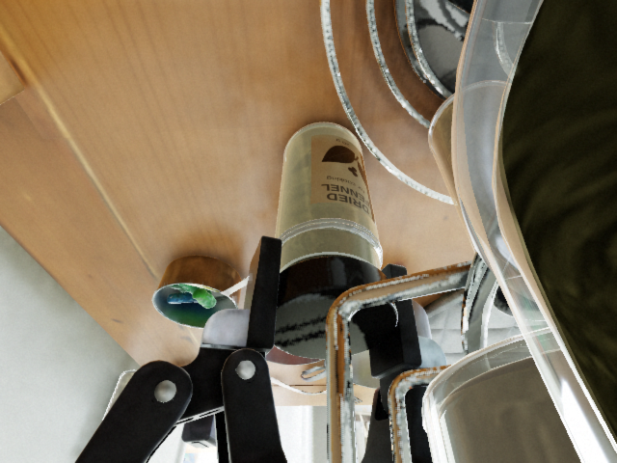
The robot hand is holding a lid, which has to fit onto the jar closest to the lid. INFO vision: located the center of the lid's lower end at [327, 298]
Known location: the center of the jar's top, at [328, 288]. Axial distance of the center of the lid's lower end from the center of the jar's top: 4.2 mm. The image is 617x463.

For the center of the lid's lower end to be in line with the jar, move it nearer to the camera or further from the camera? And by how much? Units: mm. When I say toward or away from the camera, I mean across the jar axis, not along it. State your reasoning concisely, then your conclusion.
Leading end at [327, 298], jar at [328, 288]
Gap along the axis ≈ 4.2 mm
Pushed straight on, it lands at [327, 288]
Its miss has a component of 0.4 px further from the camera
Scale that way ≈ 1.59 px/mm
Offset = 0.4 / 1.59 = 0.3 mm
Answer: 0.3 mm nearer
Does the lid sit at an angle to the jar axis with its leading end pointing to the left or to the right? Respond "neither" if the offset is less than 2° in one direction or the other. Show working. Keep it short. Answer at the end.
Leading end at [327, 298]
10 mm back along its center line: [330, 322]
If it were straight, that would be at [328, 323]
The difference has a component of 1.8 px to the right
At about 2.95 px/mm, that's 1.8 / 2.95 = 0.6 mm
Its back end leans asin(0.6 / 10) = 3° that way, so its leading end points to the left
Answer: Left
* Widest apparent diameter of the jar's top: 110 px
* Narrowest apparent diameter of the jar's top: 65 px
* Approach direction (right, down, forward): [0.01, -0.70, 0.71]
